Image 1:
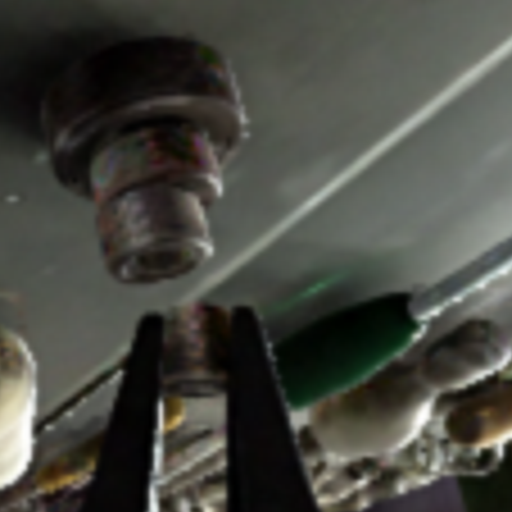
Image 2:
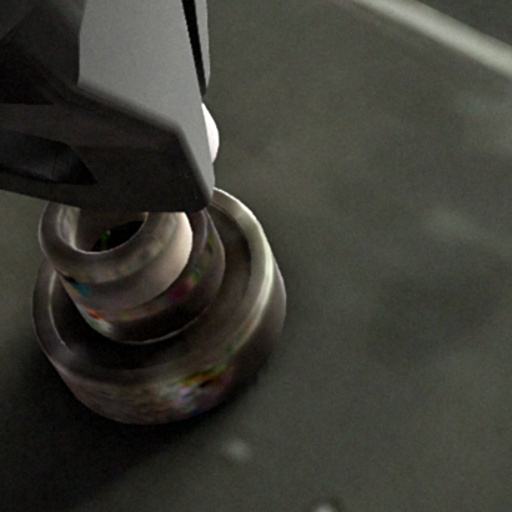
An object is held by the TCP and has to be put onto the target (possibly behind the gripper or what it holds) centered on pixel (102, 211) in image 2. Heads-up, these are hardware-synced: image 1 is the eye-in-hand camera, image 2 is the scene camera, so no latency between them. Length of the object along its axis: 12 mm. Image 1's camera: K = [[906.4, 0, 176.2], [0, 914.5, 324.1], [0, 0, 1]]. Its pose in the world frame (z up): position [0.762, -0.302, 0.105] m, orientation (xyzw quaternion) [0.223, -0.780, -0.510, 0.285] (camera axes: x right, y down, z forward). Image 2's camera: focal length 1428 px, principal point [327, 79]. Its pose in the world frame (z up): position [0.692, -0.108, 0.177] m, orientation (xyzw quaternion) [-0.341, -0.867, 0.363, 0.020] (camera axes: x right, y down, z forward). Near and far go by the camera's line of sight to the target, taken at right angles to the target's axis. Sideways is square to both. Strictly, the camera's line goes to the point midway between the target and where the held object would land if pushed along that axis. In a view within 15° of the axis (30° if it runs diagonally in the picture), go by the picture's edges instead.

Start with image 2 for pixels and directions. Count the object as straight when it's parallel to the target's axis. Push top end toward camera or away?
away
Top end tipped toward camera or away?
toward
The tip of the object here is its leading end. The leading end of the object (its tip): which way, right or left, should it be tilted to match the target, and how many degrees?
Left, 7°
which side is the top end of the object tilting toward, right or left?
left
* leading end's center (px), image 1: [197, 313]
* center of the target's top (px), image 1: [159, 265]
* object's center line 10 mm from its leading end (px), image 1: [196, 376]
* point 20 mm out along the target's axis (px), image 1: [189, 395]
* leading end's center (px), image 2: [171, 150]
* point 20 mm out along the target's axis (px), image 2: [38, 99]
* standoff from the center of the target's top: 5.5 mm
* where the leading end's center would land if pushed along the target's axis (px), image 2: [185, 180]
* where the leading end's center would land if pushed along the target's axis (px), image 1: [189, 280]
